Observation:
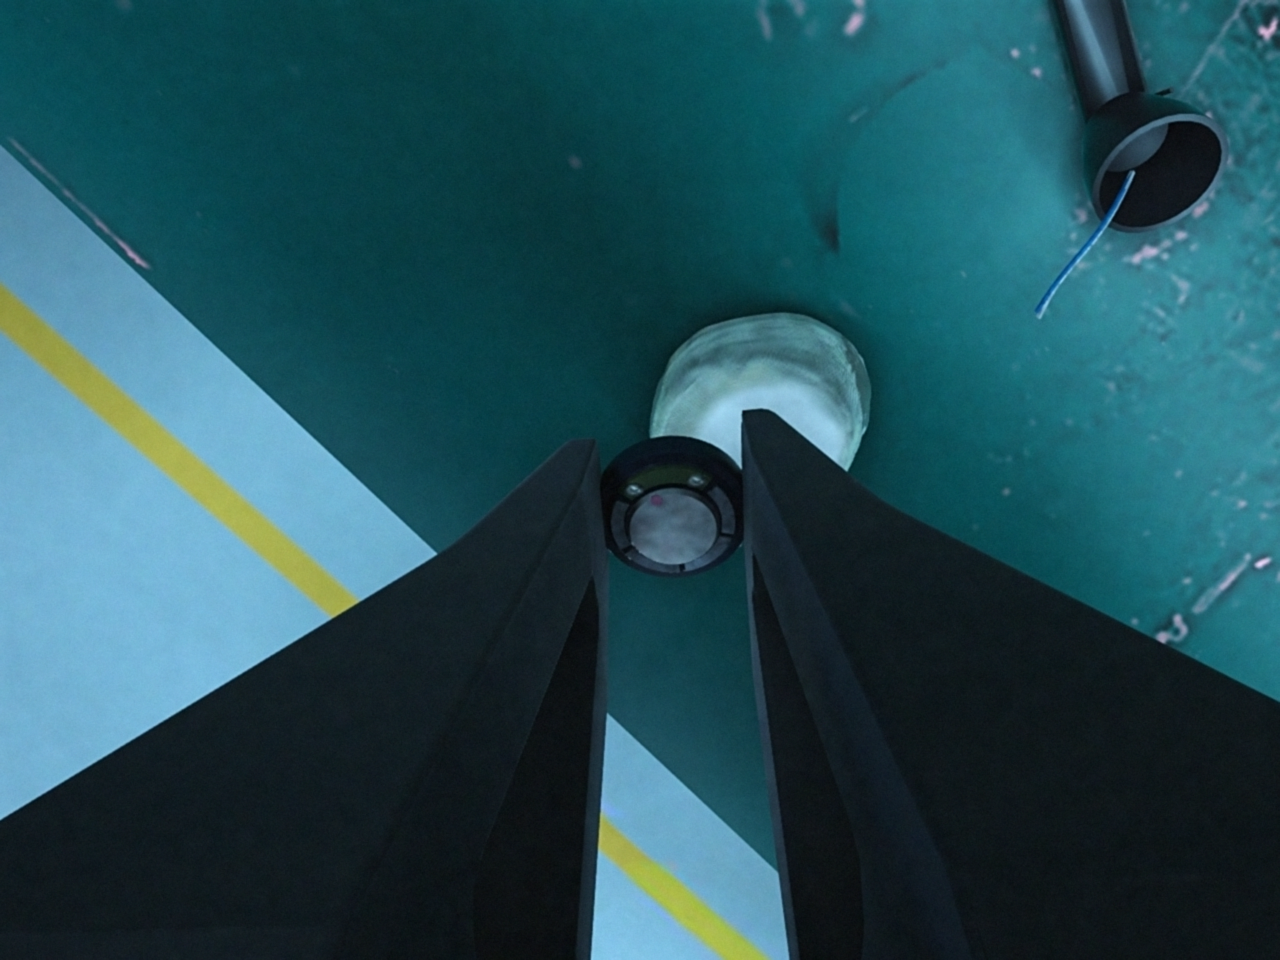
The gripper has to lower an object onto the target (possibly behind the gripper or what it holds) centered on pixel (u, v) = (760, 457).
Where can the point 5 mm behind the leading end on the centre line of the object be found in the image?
x=673, y=529

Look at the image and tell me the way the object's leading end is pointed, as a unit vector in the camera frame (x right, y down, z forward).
[0.02, -0.55, 0.83]

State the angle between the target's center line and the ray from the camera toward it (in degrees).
29

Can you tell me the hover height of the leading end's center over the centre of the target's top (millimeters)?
14.9

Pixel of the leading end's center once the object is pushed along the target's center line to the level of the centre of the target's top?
x=673, y=433

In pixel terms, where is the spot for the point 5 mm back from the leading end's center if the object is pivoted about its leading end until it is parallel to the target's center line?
x=672, y=527

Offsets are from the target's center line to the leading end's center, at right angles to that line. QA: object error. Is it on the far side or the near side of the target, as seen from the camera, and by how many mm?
Near side, 4.0 mm

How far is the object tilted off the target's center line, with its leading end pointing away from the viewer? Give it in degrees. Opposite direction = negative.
-3

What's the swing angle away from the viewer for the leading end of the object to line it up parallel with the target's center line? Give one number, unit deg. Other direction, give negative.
3

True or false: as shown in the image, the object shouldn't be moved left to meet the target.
True

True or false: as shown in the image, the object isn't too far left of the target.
False

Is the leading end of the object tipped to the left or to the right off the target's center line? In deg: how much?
0 degrees
